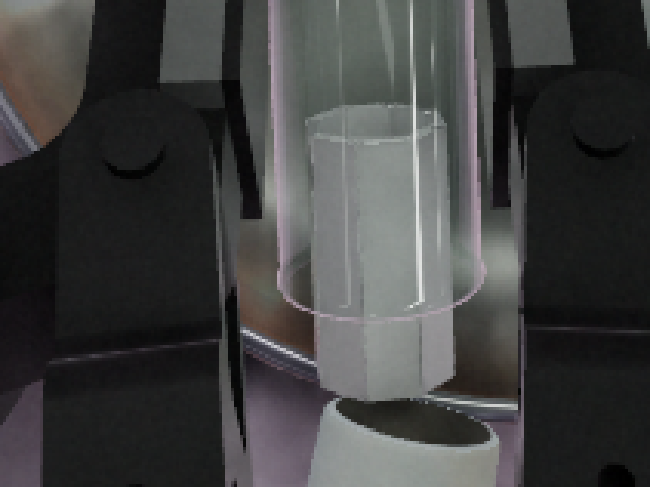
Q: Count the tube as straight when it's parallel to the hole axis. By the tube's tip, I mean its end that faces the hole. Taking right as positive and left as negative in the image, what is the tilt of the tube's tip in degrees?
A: 11.9°

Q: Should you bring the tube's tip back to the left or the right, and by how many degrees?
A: The left, 11.9°

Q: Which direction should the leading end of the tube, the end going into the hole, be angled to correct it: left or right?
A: left

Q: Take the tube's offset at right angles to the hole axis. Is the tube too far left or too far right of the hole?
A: left

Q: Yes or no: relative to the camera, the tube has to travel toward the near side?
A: Yes

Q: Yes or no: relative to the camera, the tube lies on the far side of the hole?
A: Yes

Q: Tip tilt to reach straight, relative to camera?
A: 12.2° toward the camera.
